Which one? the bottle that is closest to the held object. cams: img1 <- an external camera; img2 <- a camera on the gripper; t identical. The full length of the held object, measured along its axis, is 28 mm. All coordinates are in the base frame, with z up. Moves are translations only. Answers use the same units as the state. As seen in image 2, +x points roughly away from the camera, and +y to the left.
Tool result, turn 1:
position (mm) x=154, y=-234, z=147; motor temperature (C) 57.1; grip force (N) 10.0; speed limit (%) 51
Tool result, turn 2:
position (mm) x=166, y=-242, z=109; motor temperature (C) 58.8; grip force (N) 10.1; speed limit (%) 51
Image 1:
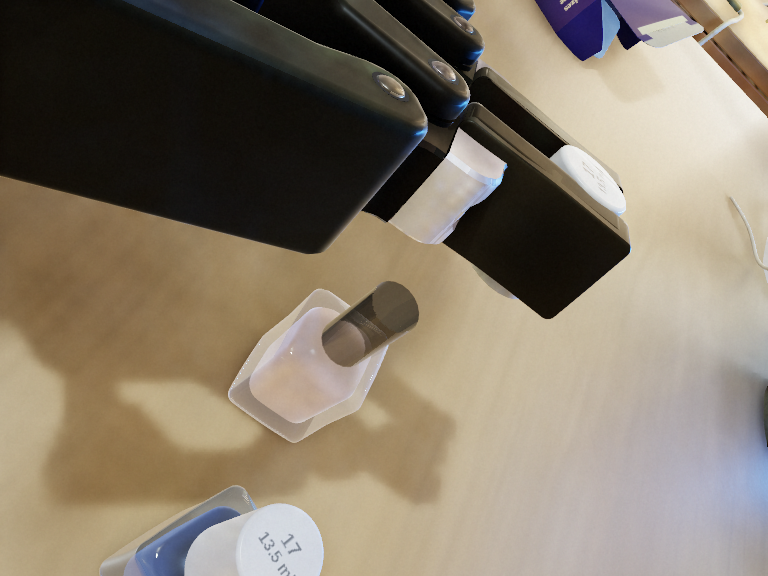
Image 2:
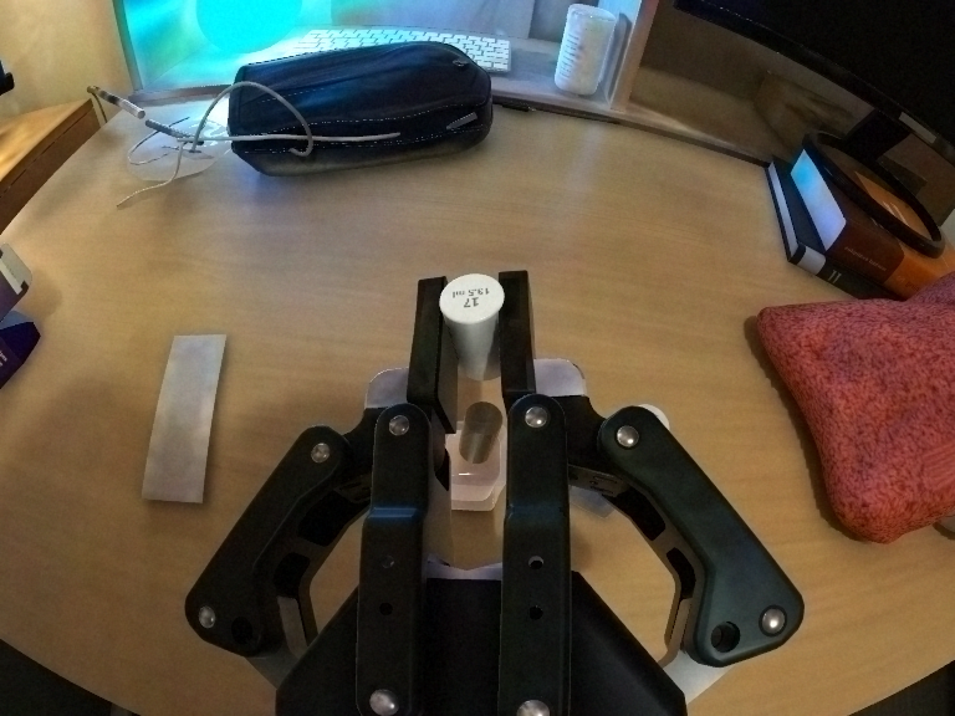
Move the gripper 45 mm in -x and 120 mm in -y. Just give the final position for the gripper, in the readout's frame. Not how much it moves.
x=121, y=-362, z=109
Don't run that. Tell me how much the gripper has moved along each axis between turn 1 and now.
x=12, y=-8, z=-38
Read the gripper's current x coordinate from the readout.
166
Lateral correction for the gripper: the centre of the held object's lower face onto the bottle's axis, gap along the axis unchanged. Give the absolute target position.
x=160, y=-245, z=109
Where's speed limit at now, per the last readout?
51%
